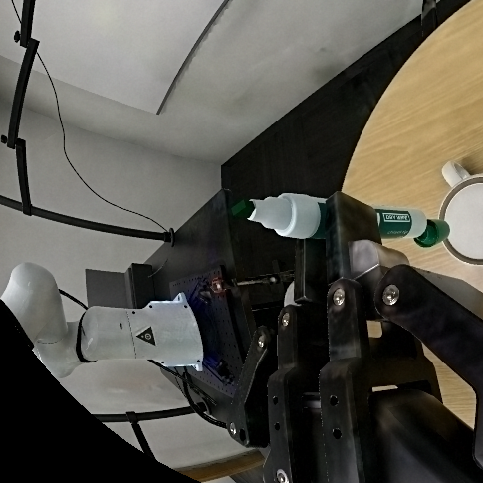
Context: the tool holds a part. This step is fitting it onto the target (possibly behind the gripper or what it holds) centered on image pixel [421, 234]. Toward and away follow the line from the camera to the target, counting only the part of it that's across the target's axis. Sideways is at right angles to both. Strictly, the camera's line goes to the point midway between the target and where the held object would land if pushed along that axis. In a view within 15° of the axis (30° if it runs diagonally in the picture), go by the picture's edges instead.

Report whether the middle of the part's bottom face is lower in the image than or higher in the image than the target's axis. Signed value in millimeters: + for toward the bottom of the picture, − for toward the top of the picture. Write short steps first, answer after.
Leading end at (414, 222), target at (421, 234)
Gap along the axis ≈ 5.1 mm
Pushed straight on, it lands at (417, 222)
Its miss has a component of 12.5 px toward the top of the picture
Scale that way ≈ 1.57 px/mm
Offset = 12.5 / 1.57 = 8.0 mm
Answer: -8.0

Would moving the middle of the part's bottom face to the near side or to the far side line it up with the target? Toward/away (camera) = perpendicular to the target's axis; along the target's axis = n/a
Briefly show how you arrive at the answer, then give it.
Leading end at (414, 222), target at (421, 234)
Gap along the axis ≈ 5.1 mm
Pushed straight on, it lands at (417, 222)
Its miss has a component of 2.0 px to the far side
Scale that way ≈ 1.44 px/mm
Offset = 2.0 / 1.44 = 1.4 mm
Answer: Near side

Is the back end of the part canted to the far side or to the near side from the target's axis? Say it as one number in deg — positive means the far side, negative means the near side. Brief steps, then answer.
If it were straight, the part would be seen about 28° from end-on
It's seen about 30° from end-on
Its back end leans 30 - 28 = 2° to the far side, so its leading end points to the near side
Answer: +2

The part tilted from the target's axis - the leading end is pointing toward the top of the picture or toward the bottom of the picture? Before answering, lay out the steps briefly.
Leading end at (414, 222)
50 mm back along its center line: (360, 221)
If it were straight, that would be at (362, 228)
The difference has a component of 6.9 px toward the top of the picture
At about 2.1 px/mm, that's 6.9 / 2.1 = 3.3 mm
Its back end leans asin(3.3 / 50) = 4° that way, so its leading end points toward the bottom of the picture
Answer: Down

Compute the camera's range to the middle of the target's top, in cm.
18.0 cm

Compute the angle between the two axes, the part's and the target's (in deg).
4
